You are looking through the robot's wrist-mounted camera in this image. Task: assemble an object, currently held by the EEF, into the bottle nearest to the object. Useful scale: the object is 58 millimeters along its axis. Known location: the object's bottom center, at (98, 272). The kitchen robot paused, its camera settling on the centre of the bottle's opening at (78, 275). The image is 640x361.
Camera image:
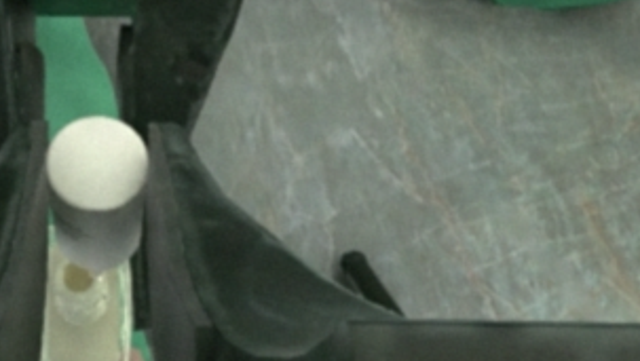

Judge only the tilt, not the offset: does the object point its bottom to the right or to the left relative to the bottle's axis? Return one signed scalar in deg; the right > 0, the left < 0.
-0.6
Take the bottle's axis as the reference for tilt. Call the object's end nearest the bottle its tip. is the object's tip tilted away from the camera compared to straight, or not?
yes
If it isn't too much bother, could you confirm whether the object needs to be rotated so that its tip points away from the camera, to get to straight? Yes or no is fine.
No
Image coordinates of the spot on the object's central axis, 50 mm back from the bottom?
(97, 181)
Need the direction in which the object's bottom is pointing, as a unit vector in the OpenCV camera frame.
[0.00, 0.43, 0.90]
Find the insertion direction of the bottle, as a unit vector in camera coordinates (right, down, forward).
[0.01, 0.49, 0.87]
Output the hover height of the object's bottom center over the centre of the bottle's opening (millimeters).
2.1 mm
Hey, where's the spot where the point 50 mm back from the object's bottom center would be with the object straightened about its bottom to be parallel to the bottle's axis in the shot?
(91, 162)
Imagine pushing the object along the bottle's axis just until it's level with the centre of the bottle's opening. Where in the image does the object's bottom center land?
(98, 275)
